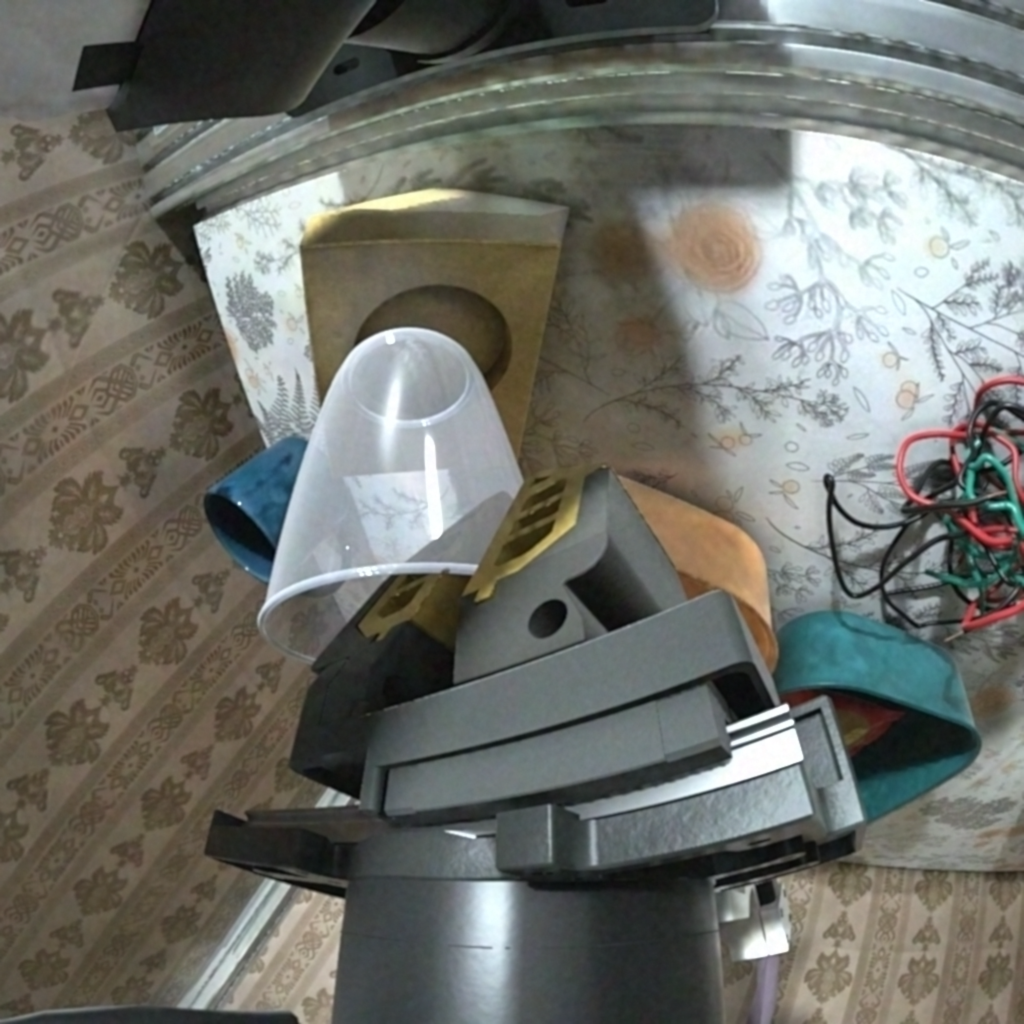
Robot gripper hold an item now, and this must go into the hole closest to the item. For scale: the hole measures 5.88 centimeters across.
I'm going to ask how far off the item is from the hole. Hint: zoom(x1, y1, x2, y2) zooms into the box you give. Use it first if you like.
zoom(280, 270, 680, 670)
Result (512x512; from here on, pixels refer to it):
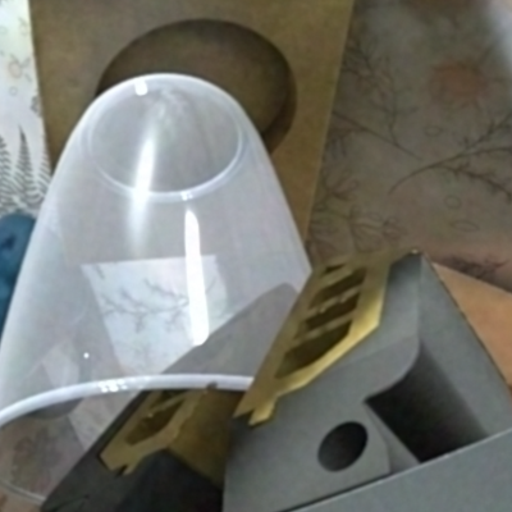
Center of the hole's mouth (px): (196, 110)
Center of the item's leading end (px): (164, 140)
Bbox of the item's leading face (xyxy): [78, 71, 250, 198]
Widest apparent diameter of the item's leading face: 173 px
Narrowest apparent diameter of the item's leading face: 126 px
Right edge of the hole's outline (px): (297, 98)
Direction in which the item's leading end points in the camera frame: [-0.13, -0.85, 0.52]
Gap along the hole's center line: 4.2 mm
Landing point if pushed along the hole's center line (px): (163, 131)
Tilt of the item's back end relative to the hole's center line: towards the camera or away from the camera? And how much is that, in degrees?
Away, 6°
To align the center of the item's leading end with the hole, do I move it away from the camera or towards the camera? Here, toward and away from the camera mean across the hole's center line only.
Towards
